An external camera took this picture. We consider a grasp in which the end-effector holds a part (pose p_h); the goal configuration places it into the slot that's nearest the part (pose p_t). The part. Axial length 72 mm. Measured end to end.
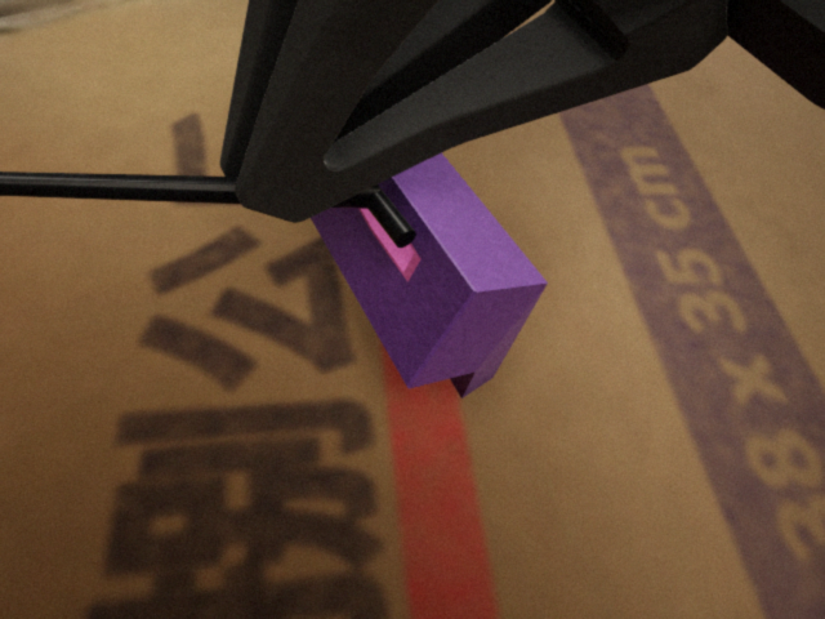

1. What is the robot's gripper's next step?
Tilt the part's rear end 7° further from the camera, pivoting on its leading end. Move the part 5 mm toward the bottom of the picture and 5 mm further from the camera. Then guide it straight in.
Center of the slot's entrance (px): x=378, y=217
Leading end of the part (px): x=379, y=194
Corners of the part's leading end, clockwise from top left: x=351, y=146, x=419, y=230, x=409, y=246, x=344, y=162
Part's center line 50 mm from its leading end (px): x=130, y=187
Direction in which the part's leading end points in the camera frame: [0.71, -0.13, 0.69]
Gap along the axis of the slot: 3 mm
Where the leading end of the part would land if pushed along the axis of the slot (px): x=390, y=194
